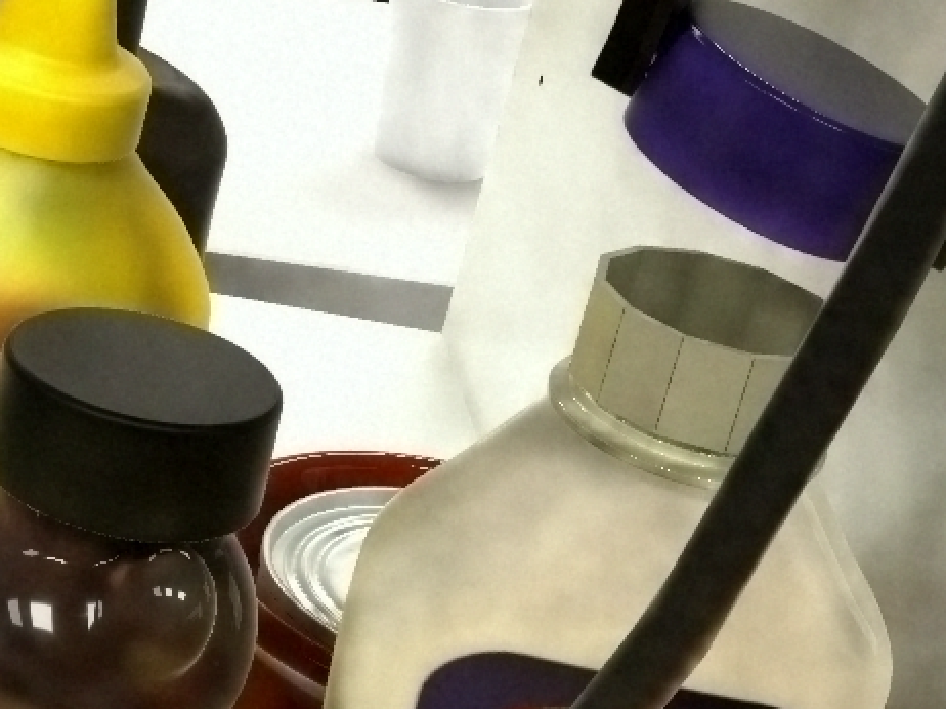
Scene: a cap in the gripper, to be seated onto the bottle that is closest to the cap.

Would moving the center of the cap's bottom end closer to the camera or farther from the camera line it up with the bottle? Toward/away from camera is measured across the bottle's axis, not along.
closer
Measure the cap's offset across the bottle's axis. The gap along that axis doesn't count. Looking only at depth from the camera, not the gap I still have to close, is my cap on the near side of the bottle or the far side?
It's on the far side.
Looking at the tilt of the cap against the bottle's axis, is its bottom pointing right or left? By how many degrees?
11° left
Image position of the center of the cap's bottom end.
[757, 185]
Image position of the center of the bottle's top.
[724, 301]
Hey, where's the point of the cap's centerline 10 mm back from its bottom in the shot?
[793, 121]
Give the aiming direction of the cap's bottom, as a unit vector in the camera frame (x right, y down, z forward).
[-0.42, 0.83, 0.37]
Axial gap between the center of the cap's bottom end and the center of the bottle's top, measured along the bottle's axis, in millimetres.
15.6 mm
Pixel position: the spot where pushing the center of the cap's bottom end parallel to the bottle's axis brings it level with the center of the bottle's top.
[725, 290]
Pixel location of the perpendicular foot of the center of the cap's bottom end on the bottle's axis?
[757, 195]
